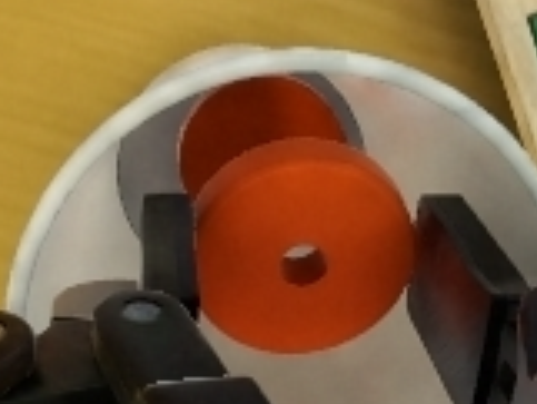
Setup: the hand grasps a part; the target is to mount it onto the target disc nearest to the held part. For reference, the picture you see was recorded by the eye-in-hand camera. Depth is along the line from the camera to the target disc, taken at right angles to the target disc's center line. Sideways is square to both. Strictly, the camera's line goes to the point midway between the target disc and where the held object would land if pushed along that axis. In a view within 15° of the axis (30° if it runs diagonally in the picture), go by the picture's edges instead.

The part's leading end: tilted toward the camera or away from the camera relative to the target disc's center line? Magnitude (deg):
toward, 11°
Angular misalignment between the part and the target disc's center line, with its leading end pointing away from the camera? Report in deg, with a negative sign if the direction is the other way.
-11
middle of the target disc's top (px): (264, 161)
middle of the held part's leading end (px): (296, 234)
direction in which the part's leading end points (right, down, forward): [0.01, -0.36, 0.93]
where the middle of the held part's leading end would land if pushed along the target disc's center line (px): (261, 152)
